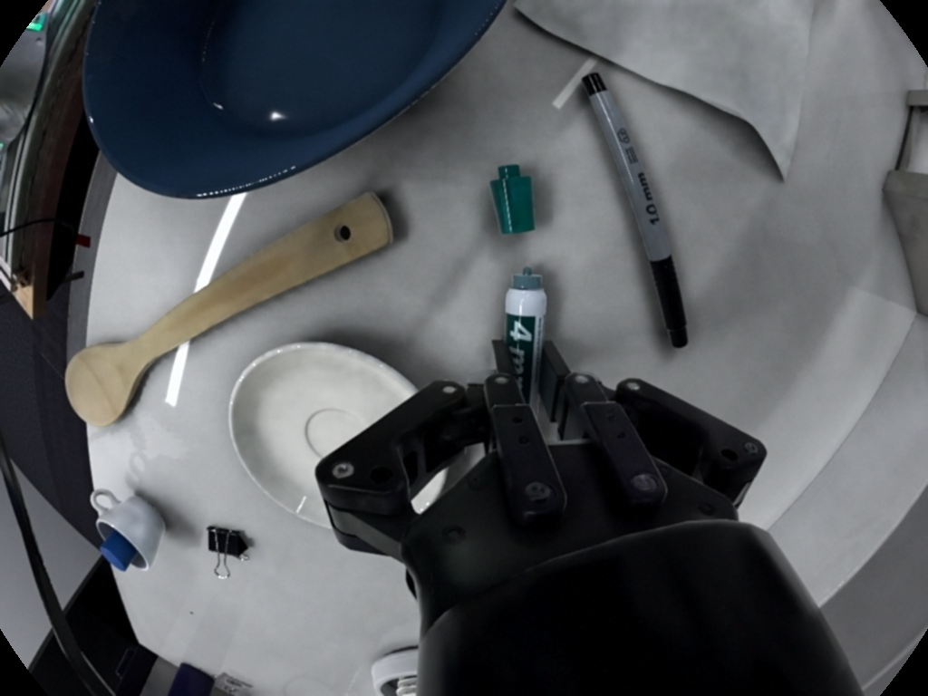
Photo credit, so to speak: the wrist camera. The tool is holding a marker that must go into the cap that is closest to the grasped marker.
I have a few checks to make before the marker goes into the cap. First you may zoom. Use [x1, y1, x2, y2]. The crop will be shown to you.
[440, 200, 630, 390]
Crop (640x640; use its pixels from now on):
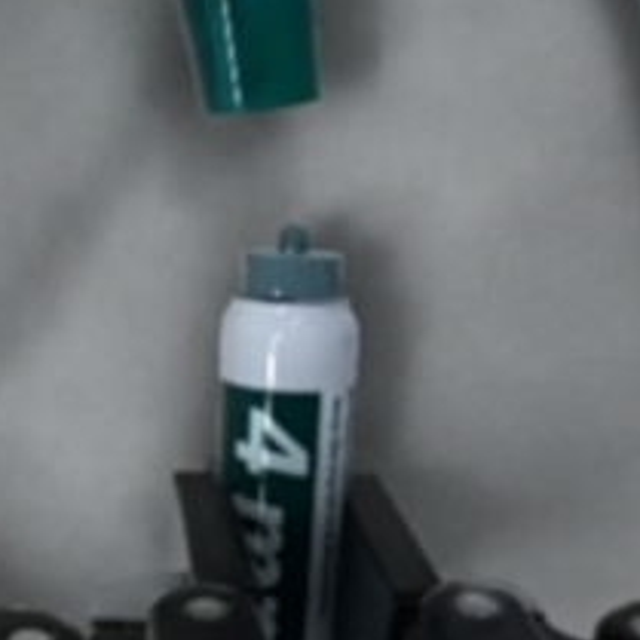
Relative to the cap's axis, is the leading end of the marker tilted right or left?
Right
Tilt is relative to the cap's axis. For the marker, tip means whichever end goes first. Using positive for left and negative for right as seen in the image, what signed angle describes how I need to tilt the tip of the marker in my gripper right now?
9.1°
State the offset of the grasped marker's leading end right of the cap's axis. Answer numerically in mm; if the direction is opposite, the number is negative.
2
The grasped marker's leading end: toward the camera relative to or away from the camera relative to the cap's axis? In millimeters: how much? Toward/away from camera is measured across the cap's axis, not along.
Can't tell exactly from this view: somewhere between 2 mm toward and 17 mm away. A closer look or another angle would help.
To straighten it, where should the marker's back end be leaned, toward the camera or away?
It should be leaned away from the camera.
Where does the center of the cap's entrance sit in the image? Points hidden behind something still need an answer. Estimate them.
[262, 105]
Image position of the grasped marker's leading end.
[293, 223]
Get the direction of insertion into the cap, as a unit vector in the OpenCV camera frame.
[-0.16, -0.92, -0.36]
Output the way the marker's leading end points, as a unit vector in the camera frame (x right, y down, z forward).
[0.01, -0.96, -0.28]
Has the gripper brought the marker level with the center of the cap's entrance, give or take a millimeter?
No
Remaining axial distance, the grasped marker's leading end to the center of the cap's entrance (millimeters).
15 mm
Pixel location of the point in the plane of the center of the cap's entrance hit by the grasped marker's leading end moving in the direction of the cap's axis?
[278, 103]
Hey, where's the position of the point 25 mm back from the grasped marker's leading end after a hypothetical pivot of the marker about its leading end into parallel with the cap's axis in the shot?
[315, 410]
